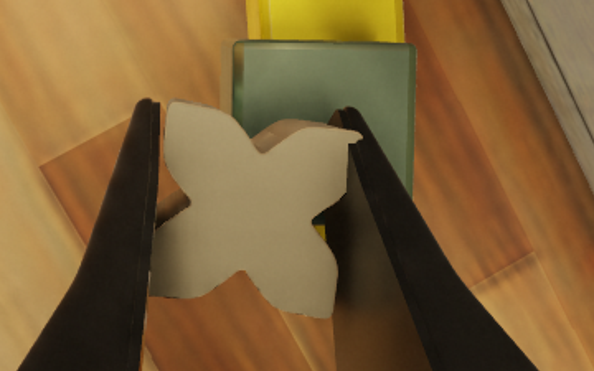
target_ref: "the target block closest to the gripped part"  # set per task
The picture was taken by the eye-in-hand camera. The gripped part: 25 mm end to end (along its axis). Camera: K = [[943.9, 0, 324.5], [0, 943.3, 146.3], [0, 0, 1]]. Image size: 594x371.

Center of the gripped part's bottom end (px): [237, 190]
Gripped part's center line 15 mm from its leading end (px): [245, 202]
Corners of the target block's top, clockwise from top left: [233, 39], [419, 43], [414, 225], [231, 228]
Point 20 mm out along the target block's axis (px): [351, 150]
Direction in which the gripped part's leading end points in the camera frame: [-0.17, -0.07, 0.98]
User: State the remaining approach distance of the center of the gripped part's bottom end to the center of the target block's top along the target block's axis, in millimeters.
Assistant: Can't tell exactly from nearly end-on: about 0 to 9 mm. A look from the side would settle it.
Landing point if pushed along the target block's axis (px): [235, 185]
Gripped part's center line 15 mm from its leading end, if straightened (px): [246, 208]
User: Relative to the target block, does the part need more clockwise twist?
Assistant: No.
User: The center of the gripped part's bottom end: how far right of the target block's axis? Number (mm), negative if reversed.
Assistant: -14.6
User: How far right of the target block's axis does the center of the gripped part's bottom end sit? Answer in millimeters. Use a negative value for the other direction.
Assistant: -14.6
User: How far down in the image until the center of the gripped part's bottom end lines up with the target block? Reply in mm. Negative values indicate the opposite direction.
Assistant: -7.7
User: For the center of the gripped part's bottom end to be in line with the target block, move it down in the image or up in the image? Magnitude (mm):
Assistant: 7.7 mm up
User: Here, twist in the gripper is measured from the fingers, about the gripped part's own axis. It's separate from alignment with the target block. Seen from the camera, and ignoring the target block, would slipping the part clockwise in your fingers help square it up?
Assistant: No
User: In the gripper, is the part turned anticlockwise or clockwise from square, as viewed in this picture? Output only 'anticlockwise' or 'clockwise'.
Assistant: clockwise
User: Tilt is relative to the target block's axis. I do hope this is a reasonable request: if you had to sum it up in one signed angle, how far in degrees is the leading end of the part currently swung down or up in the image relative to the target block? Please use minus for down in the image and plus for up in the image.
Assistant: -3°
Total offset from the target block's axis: 16.5 mm
